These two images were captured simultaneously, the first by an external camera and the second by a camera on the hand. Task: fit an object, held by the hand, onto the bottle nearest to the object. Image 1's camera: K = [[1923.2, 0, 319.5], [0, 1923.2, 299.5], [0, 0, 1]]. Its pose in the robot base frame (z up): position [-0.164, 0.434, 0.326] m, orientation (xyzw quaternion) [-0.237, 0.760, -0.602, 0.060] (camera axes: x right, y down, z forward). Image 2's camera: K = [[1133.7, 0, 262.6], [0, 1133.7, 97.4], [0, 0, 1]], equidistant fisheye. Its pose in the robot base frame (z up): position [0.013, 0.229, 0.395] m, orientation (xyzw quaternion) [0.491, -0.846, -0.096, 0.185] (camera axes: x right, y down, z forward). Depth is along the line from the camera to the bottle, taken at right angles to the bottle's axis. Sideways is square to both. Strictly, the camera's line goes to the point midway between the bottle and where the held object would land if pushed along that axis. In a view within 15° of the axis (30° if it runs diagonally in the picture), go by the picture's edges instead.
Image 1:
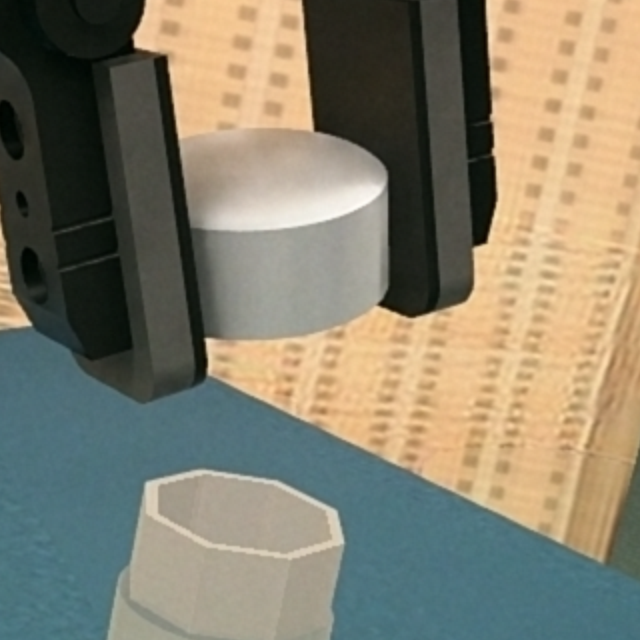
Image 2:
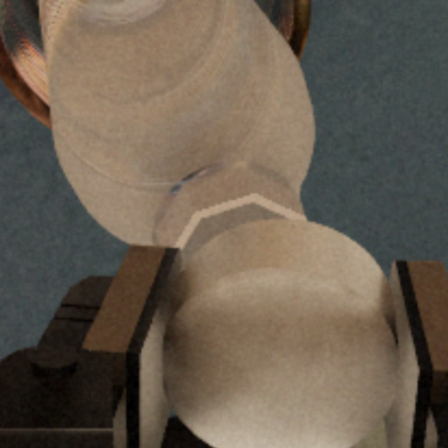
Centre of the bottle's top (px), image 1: x=243, y=512
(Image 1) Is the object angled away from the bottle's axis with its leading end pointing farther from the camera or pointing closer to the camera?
Farther
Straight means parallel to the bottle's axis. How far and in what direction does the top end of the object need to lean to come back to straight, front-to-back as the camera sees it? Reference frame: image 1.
10° away from the camera
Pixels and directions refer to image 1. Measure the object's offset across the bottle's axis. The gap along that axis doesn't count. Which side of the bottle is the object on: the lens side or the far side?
the far side
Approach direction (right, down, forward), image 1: [-0.19, 0.94, 0.27]
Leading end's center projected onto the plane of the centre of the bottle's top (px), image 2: x=243, y=231
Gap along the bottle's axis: 2.6 cm
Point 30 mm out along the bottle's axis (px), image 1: x=292, y=270
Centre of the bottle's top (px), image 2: x=242, y=265
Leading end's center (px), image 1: x=257, y=282
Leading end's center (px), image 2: x=283, y=317
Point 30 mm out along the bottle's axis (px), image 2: x=287, y=369
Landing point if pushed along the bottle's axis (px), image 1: x=216, y=491
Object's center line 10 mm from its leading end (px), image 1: x=254, y=203
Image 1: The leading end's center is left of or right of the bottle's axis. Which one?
Left
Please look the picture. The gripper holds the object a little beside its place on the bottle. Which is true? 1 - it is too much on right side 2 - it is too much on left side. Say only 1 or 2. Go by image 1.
2
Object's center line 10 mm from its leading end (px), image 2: x=280, y=358
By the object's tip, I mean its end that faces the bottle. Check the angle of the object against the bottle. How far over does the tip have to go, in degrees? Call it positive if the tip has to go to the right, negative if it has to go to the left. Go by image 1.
-12°
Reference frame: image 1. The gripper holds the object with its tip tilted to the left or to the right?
The tip is tilted to the right.
